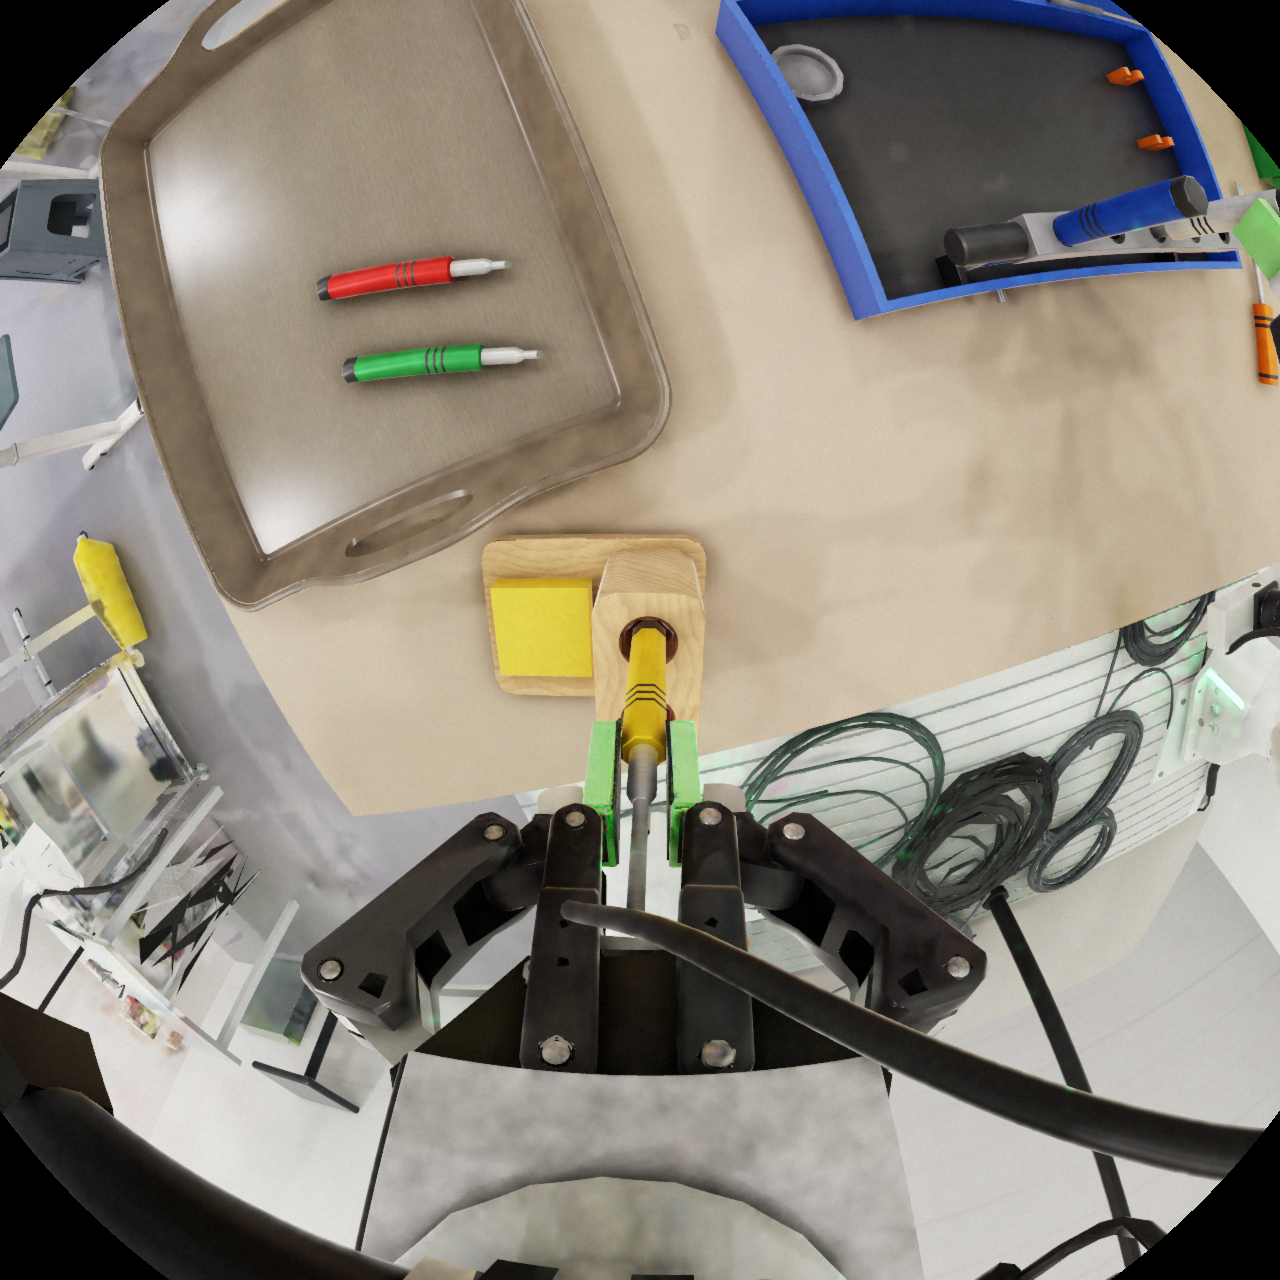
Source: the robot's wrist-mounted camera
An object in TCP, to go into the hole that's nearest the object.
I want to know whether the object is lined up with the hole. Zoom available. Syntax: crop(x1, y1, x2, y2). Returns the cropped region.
crop(580, 560, 740, 720)
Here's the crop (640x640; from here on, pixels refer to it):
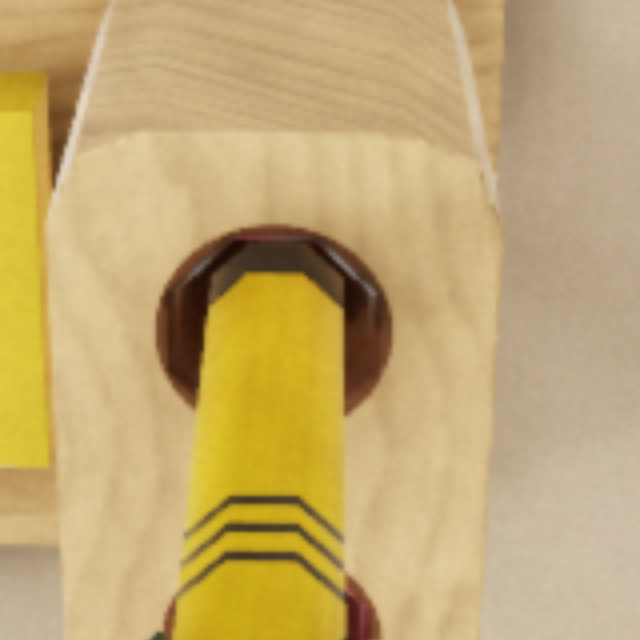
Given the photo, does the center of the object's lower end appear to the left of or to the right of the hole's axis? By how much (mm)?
0.2 mm right
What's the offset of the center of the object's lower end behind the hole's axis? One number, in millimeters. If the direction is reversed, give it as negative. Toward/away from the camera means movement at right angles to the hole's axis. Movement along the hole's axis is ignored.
-5.3
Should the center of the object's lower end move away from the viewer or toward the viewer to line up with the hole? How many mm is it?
5.3 mm away
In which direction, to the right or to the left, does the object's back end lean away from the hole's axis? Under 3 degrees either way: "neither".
neither
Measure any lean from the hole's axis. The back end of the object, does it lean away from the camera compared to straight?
Yes
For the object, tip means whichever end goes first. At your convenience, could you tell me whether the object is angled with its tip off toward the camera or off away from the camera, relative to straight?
Toward
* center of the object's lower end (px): (277,296)
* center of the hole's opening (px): (273,333)
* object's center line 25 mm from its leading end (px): (271,422)
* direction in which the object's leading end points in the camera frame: [0.04, -0.47, 0.88]
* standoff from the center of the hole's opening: 2.1 mm
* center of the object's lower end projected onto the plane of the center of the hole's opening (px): (277,287)
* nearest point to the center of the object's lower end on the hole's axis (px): (273,343)
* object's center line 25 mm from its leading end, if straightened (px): (273,415)
